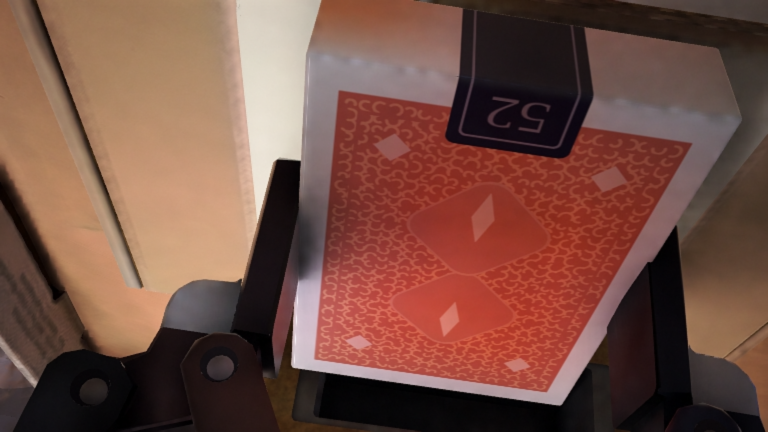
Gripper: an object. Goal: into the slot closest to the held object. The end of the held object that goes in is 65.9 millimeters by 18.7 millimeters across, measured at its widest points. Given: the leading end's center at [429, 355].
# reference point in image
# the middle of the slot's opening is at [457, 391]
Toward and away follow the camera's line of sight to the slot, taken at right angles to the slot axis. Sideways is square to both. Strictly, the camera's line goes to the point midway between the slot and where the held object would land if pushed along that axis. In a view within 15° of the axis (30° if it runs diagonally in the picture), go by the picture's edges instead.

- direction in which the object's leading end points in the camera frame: [-0.11, 0.66, 0.74]
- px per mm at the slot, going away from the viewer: 3.7
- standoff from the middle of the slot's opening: 9.4 mm
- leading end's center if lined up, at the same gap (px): [463, 378]
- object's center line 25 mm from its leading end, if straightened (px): [444, 310]
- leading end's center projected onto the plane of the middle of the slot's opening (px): [424, 370]
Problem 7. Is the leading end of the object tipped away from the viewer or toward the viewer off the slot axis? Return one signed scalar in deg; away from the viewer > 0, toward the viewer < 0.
-8
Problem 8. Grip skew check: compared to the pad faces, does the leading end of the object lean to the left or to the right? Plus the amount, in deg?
0°
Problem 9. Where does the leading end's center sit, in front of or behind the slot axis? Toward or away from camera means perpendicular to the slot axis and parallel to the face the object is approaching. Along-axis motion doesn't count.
behind
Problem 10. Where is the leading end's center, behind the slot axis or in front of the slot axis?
behind
